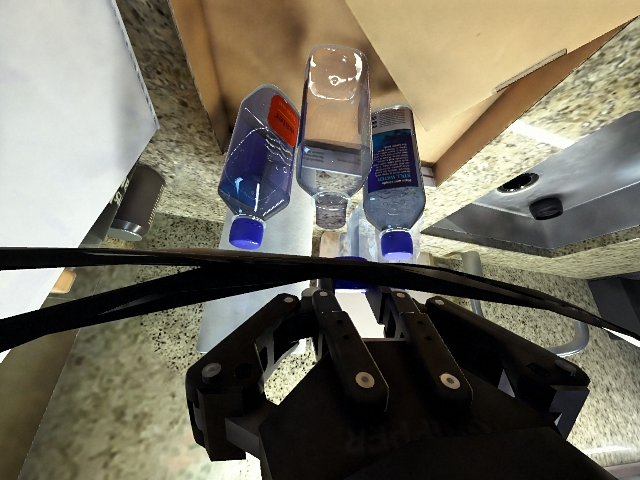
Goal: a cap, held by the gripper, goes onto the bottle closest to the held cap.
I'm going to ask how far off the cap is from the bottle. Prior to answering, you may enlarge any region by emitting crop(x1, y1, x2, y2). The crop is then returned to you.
crop(280, 210, 400, 330)
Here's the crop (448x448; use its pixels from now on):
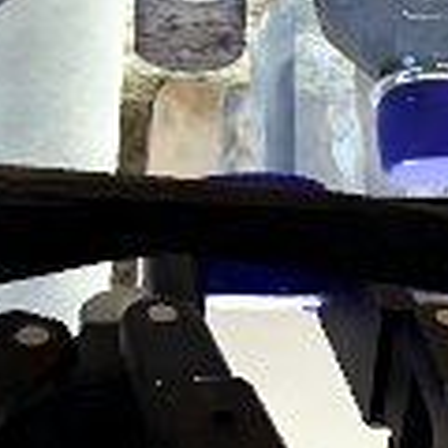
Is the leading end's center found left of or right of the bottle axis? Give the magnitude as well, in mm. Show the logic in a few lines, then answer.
Leading end at (252, 188), bottle at (188, 49)
Gap along the axis ≈ 29.3 mm
Pushed straight on, it lands at (252, 53)
Its miss has a component of 63.4 px right
Scale that way ≈ 4.83 px/mm
Offset = 63.4 / 4.83 = 13.1 mm
=> right, 13.1 mm
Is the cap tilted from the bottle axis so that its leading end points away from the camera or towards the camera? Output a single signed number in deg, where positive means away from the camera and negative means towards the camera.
-6
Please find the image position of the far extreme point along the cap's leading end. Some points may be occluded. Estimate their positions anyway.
(249, 202)
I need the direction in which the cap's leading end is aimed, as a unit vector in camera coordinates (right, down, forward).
[0.02, -0.96, 0.29]
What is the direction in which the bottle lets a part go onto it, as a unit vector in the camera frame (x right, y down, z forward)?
[0.04, -0.92, 0.38]
